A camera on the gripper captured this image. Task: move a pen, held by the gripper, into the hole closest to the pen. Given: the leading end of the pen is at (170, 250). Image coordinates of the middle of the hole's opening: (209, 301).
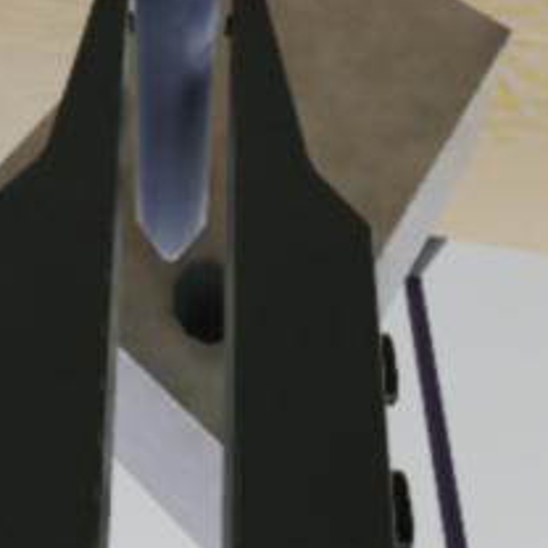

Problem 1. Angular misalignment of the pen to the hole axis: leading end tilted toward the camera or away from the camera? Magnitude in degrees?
toward, 0.7°

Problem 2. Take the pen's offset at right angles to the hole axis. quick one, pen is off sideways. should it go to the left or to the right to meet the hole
to the right

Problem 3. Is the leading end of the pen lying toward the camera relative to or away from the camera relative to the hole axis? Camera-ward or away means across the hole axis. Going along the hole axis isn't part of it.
away

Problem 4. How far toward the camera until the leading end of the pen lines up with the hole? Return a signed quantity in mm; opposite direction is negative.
1.8
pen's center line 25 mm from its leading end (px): (172, 165)
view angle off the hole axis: 22.9°
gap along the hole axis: 11.8 mm
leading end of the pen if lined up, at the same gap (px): (211, 266)
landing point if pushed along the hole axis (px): (169, 284)
